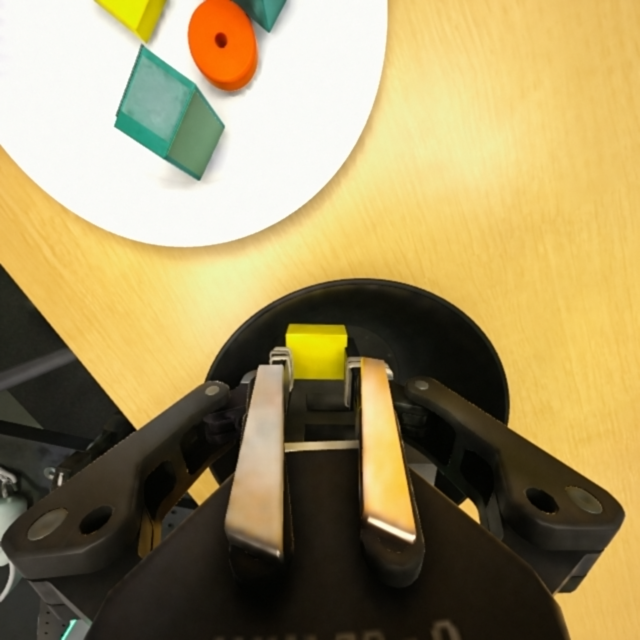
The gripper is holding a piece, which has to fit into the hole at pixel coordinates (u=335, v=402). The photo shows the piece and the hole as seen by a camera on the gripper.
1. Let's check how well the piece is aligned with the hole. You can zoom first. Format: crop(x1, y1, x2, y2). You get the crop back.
crop(190, 290, 390, 490)
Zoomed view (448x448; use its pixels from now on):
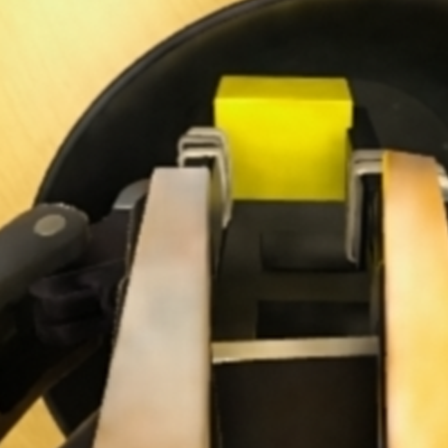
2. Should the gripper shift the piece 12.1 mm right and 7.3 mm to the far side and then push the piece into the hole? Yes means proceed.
No. Tilt the piece's tail end 5 degrees to the far side, pivoting on its leading end. Then make that move, and guide it straight in.
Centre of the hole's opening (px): (325, 250)
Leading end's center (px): (283, 184)
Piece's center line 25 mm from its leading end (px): (285, 98)
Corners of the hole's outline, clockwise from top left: (261, 230), (384, 232), (397, 274), (257, 272)
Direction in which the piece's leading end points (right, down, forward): [-0.02, 0.94, 0.35]
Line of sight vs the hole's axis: 56 degrees
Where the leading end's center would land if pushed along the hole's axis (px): (281, 264)
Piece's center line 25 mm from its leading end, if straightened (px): (285, 94)
